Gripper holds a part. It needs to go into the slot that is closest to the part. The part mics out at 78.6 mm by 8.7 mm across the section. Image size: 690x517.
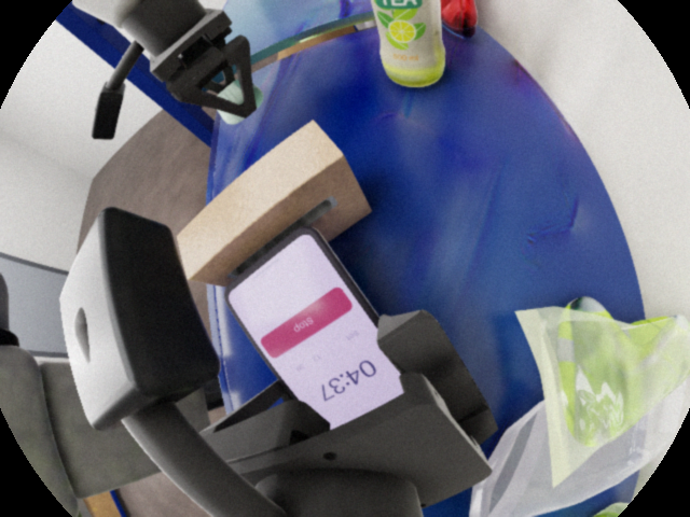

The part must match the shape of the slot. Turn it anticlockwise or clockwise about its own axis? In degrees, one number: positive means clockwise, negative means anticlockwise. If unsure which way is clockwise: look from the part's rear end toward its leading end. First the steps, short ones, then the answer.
Across its leading end, its midline runs from x=225, y=287 to x=304, y=224
Matched to the slot, that would run from x=225, y=287 to x=304, y=224
So it's rolled about 0°
=> 0
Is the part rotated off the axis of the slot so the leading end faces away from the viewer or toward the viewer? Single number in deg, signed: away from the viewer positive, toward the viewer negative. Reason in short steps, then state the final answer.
If it were straight, the part would be seen about 62° from end-on
It's seen about 75° from end-on
Its rear end leans 75 - 62 = 13° away from the viewer, so its leading end points toward the viewer
=> -13
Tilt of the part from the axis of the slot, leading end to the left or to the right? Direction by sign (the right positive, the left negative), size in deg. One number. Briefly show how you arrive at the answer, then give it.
Leading end at x=261, y=257
50 mm back along its center line: x=306, y=324
If it were straight, that would be at x=296, y=328
The difference has a component of 9.7 px to the right
At about 1.69 px/mm, that's 9.7 / 1.69 = 5.7 mm
Its rear end leans asin(5.7 / 50) = 7° that way, so its leading end points to the left
=> -7
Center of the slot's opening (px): x=279, y=240
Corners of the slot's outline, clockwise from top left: x=229, y=273, x=327, y=198, x=334, y=206, x=240, y=276
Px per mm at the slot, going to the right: 1.5
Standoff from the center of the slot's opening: 6.9 mm
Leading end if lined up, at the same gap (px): x=283, y=248
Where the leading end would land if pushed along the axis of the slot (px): x=257, y=249
